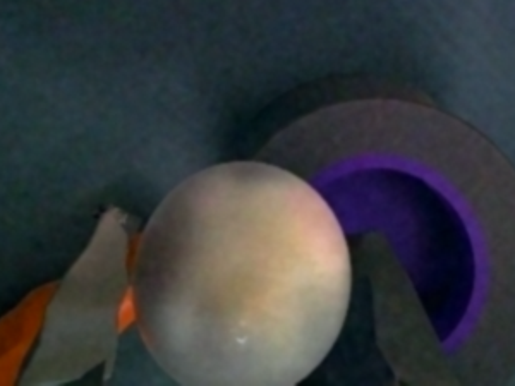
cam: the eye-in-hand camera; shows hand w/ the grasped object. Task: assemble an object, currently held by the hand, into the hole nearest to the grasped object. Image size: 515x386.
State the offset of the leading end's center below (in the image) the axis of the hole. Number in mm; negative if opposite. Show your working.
Leading end at (244, 268), hole at (379, 264)
Gap along the axis ≈ 19.6 mm
Pushed straight in, it lands at (254, 249)
Its miss has a component of 14.7 px up in the image
Scale that way ≈ 4.86 px/mm
Offset = 14.7 / 4.86 = 3.0 mm
Answer: -3.0
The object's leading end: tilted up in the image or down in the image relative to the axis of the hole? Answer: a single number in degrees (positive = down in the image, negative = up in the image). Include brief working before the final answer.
Leading end at (244, 268)
30 mm back along its center line: (234, 319)
If it were straight, that would be at (220, 314)
The difference has a component of 4.8 px down in the image
At about 7.41 px/mm, that's 4.8 / 7.41 = 0.6 mm
Its tail end leans asin(0.6 / 30) = 1° that way, so its leading end points up in the image
Answer: -1
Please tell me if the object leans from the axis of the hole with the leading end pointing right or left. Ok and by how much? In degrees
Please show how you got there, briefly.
Leading end at (244, 268)
30 mm back along its center line: (234, 319)
If it were straight, that would be at (220, 314)
The difference has a component of 13.8 px right
At about 7.16 px/mm, that's 13.8 / 7.16 = 1.9 mm
Its tail end leans asin(1.9 / 30) = 4° that way, so its leading end points left
Answer: 4° left
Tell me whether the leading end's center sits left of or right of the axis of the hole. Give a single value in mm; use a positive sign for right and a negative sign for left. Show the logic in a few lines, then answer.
Leading end at (244, 268), hole at (379, 264)
Gap along the axis ≈ 19.6 mm
Pushed straight in, it lands at (254, 249)
Its miss has a component of 125.1 px left
Scale that way ≈ 4.75 px/mm
Offset = 125.1 / 4.75 = 26.3 mm
Answer: -26.3
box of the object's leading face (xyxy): [137, 161, 348, 378]
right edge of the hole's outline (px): (476, 265)
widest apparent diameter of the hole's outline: 197 px
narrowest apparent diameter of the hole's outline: 189 px
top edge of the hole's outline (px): (378, 167)
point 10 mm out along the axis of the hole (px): (384, 275)
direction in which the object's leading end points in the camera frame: [-0.03, 0.08, 1.00]
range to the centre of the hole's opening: 15.1 cm
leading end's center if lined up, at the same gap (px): (388, 287)
